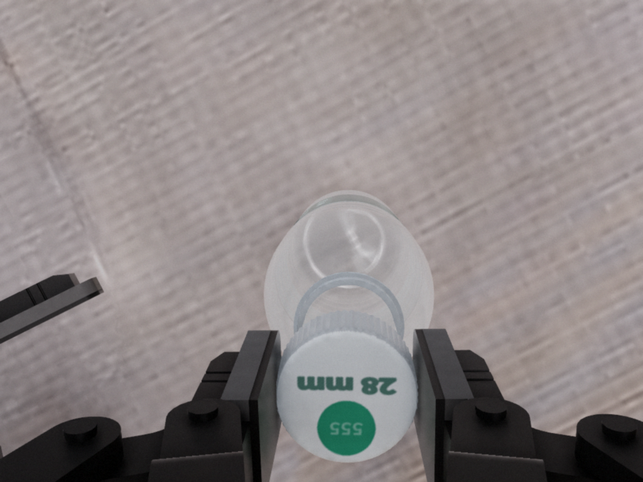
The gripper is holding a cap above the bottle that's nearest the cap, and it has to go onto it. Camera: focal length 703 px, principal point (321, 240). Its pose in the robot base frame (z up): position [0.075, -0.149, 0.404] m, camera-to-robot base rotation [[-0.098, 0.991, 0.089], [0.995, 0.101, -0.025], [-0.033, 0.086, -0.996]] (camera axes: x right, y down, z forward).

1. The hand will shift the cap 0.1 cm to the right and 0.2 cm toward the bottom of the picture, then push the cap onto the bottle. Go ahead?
Not yet. That move goes the wrong way. Tilt the cap's tail end 4.5 degrees toward the top of the picture, pivoting on its leading end. Move the cap 0.1 cm to the right and 0.2 cm toward the top of the picture. Then push it straight on.

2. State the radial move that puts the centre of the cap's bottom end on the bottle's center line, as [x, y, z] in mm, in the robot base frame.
[-1.7, 0.5, 0.0]

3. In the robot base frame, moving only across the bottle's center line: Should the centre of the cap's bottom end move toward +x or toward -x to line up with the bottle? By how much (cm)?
0.2 cm -x

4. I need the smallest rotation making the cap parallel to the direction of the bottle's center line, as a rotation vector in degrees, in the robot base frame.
[1, -4, 0]

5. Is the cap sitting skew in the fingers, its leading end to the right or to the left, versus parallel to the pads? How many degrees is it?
0.2 degrees left

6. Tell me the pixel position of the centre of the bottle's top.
(348, 341)

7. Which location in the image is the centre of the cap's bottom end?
(346, 374)

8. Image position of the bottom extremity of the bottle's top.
(348, 389)

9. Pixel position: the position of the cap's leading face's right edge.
(414, 375)

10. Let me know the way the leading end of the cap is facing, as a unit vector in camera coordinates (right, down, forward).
[0.03, -0.16, 0.99]

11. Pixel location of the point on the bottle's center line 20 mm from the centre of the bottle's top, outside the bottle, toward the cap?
(349, 360)

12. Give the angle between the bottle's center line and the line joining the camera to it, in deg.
13.0

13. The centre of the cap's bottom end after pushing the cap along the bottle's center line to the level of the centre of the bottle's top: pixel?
(346, 347)

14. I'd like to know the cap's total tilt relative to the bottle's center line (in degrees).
4.5
